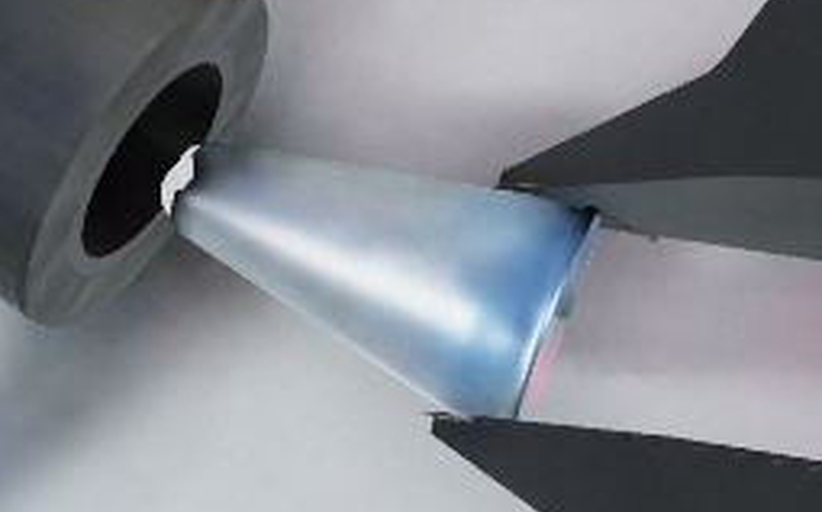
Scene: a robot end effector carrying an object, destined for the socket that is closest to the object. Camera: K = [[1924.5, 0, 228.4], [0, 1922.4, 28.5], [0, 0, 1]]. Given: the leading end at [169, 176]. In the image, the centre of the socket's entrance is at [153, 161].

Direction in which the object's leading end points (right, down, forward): [-0.90, -0.33, 0.27]
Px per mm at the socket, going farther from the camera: 4.3
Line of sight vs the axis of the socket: 71 degrees
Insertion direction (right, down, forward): [-0.80, -0.50, 0.33]
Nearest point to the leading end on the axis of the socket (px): [172, 173]
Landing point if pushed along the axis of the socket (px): [151, 164]
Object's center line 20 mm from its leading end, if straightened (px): [390, 322]
